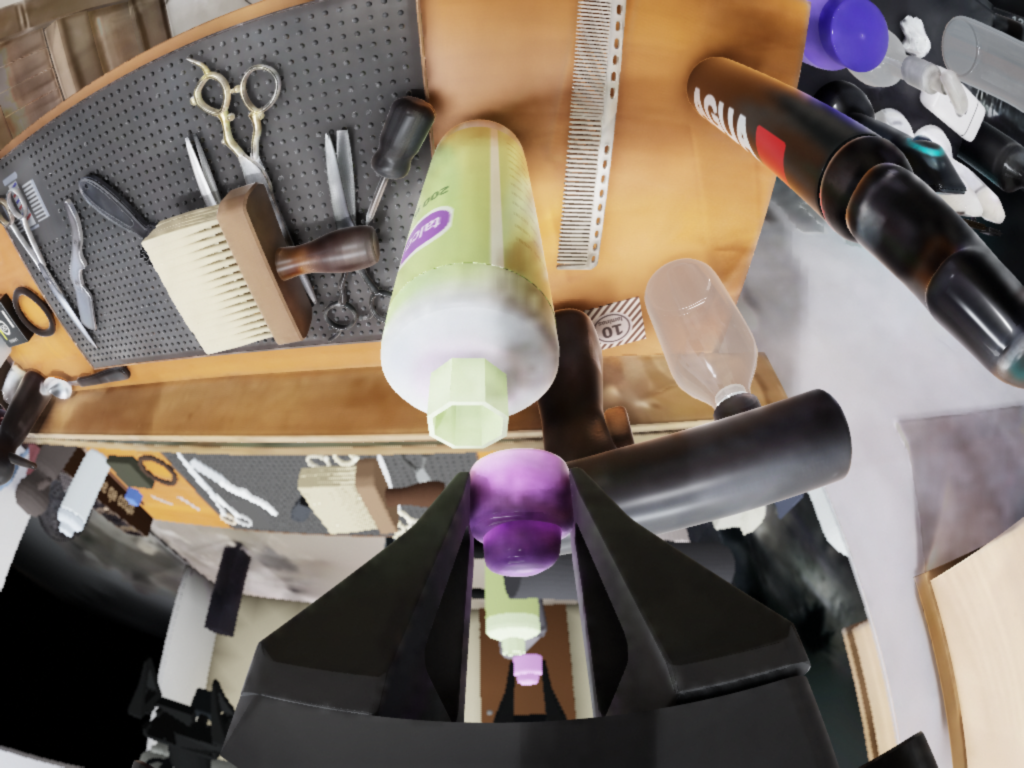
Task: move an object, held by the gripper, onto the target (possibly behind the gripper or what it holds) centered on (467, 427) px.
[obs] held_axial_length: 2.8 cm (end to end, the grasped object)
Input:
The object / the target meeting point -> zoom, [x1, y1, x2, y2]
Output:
[340, 360, 630, 650]
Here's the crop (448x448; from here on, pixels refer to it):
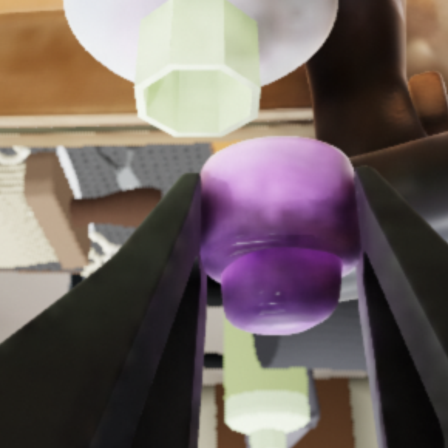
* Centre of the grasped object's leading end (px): [276, 174]
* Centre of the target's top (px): [197, 103]
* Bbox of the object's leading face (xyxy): [199, 132, 353, 208]
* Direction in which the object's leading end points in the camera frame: [-0.04, -0.76, 0.65]
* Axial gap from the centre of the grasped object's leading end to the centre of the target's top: 6.4 mm
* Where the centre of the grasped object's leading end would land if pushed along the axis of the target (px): [274, 143]
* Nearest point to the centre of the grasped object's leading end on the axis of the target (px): [196, 135]
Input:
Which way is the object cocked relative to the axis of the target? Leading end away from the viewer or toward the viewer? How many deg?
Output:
Toward, 1°
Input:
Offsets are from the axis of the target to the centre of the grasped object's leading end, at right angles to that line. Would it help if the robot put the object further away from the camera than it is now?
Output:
No
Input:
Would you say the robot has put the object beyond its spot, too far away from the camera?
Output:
Yes
